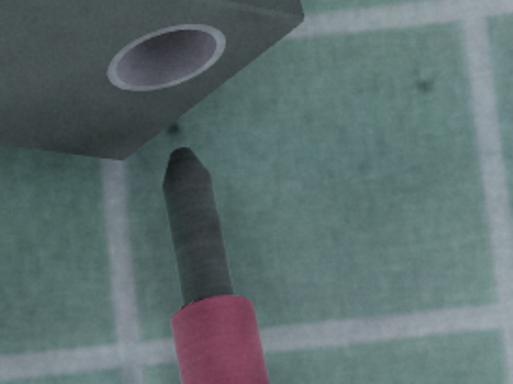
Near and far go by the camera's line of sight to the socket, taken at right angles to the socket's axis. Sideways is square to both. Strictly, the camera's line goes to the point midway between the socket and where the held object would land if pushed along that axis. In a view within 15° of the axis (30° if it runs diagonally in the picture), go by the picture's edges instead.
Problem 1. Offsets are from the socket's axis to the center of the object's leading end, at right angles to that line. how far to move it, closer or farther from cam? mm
closer, 10.0 mm
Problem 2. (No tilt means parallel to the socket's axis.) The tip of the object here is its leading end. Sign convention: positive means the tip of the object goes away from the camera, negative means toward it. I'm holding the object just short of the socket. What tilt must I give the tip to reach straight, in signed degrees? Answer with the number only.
-6
